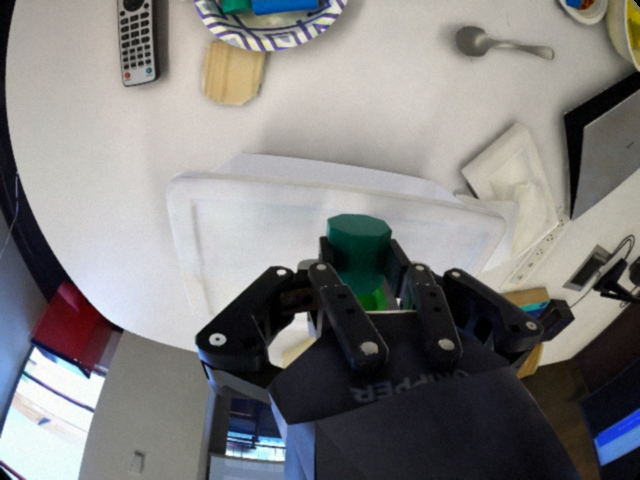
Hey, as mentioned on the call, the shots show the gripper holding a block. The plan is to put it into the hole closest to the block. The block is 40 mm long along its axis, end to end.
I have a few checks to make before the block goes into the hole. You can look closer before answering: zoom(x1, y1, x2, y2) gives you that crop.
zoom(250, 210, 410, 370)
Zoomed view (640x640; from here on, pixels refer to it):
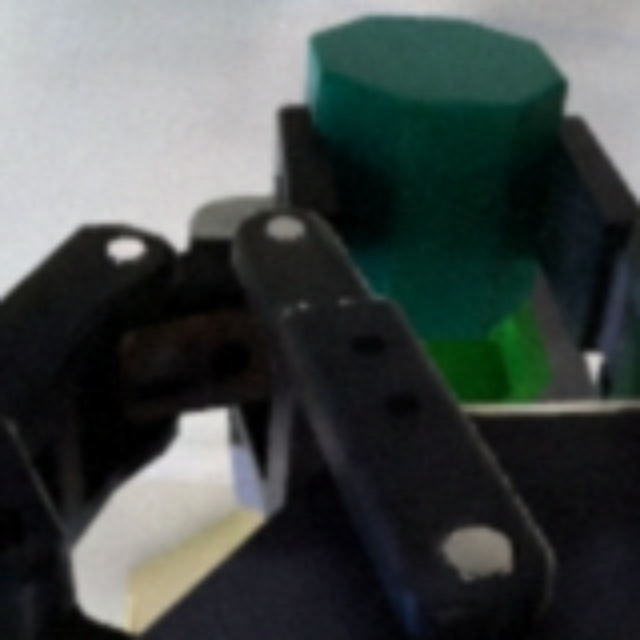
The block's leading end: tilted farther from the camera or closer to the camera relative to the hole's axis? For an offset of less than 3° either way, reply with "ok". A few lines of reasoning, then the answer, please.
If it were straight, the block would be seen about 43° from end-on
It's seen about 58° from end-on
Its rear end leans 58 - 43 = 15° farther from the camera, so its leading end points closer to the camera
Answer: closer
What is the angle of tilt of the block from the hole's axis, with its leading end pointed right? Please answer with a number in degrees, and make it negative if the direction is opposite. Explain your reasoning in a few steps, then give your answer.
Leading end at (412, 277)
30 mm back along its center line: (431, 114)
If it were straight, that would be at (423, 140)
The difference has a component of 6.4 px right
At about 6.57 px/mm, that's 6.4 / 6.57 = 1.0 mm
Its rear end leans asin(1.0 / 30) = 2° that way, so its leading end points left
Answer: -2
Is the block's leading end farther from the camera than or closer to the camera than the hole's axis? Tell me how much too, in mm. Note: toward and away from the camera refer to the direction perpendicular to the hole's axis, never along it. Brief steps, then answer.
Leading end at (412, 277), hole at (406, 345)
Gap along the axis ≈ 11.8 mm
Pushed straight in, it lands at (408, 323)
Its miss has a component of 22.0 px farther from the camera
Scale that way ≈ 4.41 px/mm
Offset = 22.0 / 4.41 = 5.0 mm
Answer: 5.0 mm farther
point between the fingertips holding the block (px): (424, 159)
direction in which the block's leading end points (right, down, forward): [-0.05, 0.91, 0.41]
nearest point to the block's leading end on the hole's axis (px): (410, 300)
